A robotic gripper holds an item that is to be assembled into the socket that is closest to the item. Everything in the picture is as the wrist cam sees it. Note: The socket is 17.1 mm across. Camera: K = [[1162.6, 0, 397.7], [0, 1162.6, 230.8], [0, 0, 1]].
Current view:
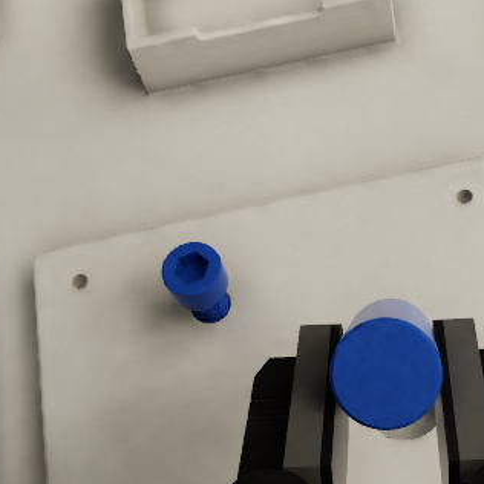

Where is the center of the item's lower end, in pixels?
(390, 341)
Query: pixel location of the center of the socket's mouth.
(404, 400)
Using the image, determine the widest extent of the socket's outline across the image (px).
81 px
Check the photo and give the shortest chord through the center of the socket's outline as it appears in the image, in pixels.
76 px
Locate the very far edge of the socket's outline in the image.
(396, 363)
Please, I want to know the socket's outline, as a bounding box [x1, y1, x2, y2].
[364, 362, 445, 439]
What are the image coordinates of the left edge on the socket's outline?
(364, 408)
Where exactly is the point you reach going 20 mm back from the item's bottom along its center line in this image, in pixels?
(388, 353)
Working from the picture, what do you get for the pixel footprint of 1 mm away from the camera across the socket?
4.5
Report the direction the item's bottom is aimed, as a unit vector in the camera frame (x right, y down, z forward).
[0.01, 0.00, 1.00]
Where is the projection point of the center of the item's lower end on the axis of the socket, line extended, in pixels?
(390, 333)
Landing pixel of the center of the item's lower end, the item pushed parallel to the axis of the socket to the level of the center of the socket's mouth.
(404, 407)
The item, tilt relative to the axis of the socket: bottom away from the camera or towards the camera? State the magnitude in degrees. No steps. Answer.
away, 28°
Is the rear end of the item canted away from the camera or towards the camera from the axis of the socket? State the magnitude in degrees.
towards, 28°
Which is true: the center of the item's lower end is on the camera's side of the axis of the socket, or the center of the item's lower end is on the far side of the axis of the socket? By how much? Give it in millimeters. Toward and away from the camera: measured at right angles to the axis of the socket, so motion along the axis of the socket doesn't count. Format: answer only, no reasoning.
camera's side, 1.6 mm
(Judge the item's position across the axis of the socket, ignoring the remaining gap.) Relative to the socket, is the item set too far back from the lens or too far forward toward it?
Too far forward toward the lens, 1.6 mm.
